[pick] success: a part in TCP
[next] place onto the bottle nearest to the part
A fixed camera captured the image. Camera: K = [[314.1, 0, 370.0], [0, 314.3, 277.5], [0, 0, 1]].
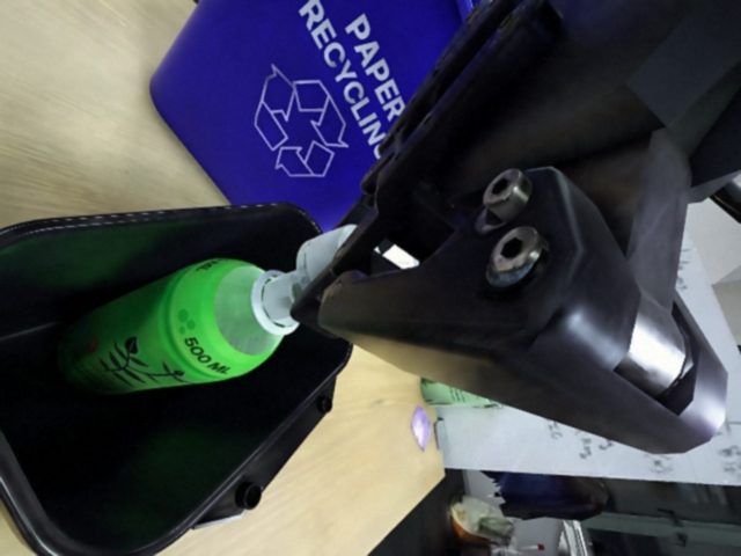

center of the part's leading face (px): (322, 275)
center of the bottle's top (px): (308, 293)
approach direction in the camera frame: [-0.84, 0.24, 0.49]
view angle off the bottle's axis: 49°
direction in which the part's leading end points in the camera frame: [-0.83, 0.24, 0.51]

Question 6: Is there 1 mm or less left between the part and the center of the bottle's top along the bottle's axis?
no
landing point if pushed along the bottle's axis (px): (290, 285)

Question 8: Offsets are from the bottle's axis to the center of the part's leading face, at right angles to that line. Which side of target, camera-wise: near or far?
Near.

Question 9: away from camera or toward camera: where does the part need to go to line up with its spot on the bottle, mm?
away from camera, 9.2 mm
